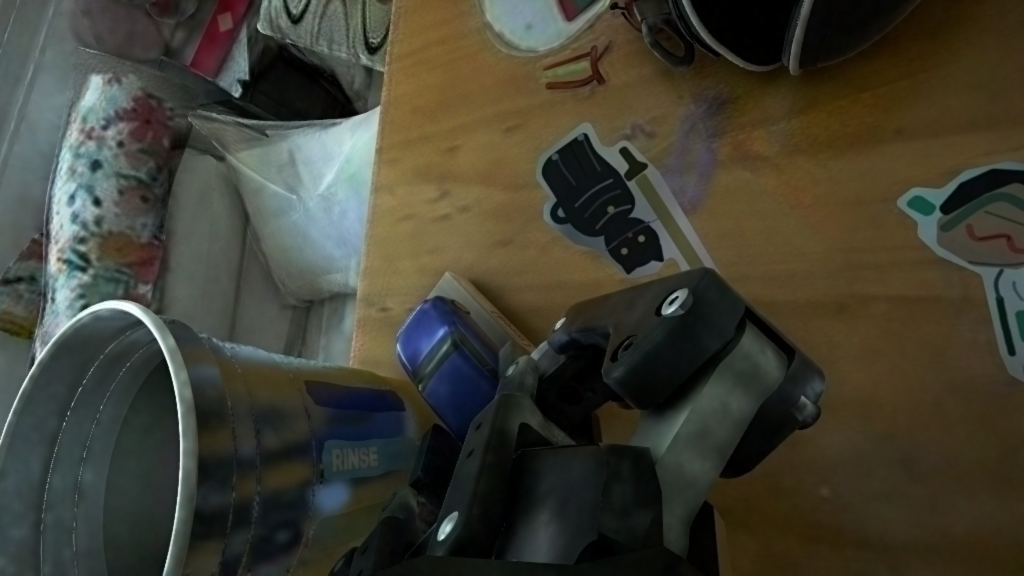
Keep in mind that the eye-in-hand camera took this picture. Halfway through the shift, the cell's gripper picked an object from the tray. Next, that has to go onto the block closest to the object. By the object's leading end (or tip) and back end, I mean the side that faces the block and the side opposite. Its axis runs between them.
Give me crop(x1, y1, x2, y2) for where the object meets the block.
crop(300, 126, 750, 576)
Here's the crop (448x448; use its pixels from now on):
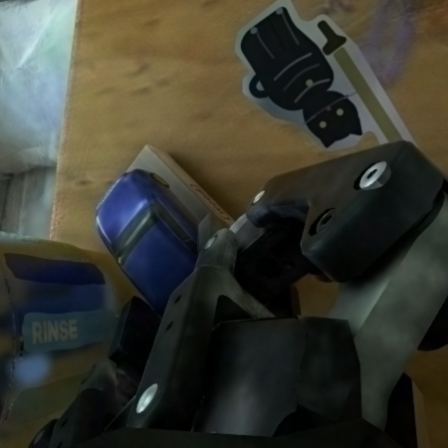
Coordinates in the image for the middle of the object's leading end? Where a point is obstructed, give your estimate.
(174, 247)
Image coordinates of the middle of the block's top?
(182, 222)
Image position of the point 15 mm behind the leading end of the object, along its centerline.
(151, 245)
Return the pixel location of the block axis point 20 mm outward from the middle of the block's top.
(152, 217)
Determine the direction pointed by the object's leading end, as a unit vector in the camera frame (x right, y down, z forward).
[0.48, 0.19, 0.86]
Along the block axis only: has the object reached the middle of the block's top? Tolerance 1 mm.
No
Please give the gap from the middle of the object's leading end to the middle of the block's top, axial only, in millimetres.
7.1
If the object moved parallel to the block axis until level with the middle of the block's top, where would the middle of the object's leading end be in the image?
(184, 248)
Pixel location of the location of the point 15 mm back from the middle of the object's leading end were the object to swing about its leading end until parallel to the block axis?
(150, 244)
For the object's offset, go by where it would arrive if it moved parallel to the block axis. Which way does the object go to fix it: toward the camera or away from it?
Away from the camera, 2.8 mm.
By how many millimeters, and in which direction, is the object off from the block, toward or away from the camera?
2.8 mm toward the camera
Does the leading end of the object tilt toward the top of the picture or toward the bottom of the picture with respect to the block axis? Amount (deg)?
1° up
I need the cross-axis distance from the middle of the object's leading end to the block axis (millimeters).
10.2
